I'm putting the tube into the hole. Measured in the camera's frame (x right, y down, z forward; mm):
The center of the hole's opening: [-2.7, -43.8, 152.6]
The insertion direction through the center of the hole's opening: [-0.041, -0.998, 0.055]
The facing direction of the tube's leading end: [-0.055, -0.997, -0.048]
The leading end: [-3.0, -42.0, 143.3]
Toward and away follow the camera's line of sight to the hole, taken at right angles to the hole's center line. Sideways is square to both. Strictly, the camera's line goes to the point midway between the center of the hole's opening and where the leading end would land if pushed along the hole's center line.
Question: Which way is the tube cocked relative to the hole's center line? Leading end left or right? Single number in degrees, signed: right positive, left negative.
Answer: -1
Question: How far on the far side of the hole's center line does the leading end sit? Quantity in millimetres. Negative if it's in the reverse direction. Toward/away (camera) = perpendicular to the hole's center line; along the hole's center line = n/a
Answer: -9.3
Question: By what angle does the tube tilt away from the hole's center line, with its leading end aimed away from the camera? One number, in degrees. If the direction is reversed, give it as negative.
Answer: -6
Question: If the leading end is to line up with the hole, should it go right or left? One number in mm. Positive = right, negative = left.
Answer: 0.4
